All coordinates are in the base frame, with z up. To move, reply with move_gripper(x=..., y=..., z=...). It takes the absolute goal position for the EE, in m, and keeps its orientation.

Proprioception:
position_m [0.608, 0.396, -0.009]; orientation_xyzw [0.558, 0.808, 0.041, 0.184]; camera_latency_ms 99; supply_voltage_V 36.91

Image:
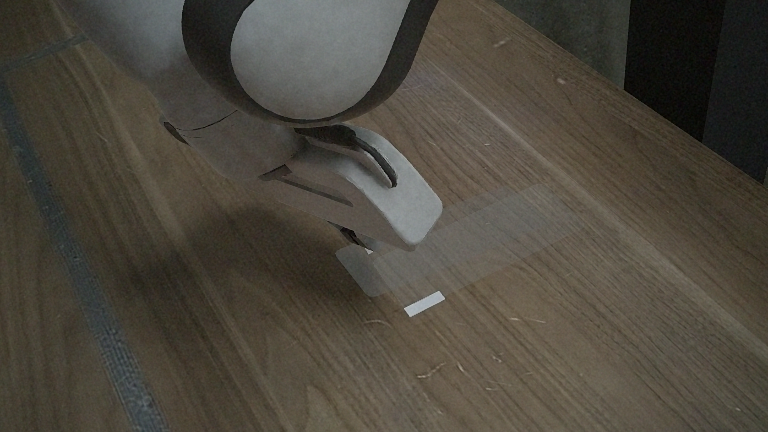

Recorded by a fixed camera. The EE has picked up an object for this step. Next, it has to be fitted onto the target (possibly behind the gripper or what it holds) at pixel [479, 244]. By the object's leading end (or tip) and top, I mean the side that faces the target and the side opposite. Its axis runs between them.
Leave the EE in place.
move_gripper(x=0.608, y=0.396, z=-0.009)
